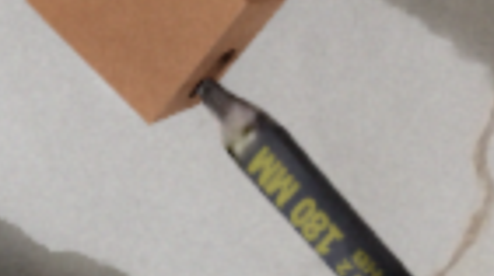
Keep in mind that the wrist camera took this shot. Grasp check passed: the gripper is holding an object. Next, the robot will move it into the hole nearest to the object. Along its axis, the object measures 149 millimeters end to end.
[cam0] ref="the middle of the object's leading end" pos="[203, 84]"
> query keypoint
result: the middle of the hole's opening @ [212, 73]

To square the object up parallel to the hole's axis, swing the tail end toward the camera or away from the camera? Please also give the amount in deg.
away, 4°
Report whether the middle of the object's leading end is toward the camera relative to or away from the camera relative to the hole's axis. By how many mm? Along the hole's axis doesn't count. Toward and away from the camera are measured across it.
Can't tell exactly from this view: probably between 11.0 mm toward and 4.0 mm away. I'd look again from closer, or from another side.
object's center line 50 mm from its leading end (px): [356, 256]
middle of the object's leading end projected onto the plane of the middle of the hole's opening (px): [200, 81]
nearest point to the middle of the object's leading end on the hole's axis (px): [215, 76]
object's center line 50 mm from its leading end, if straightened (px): [361, 249]
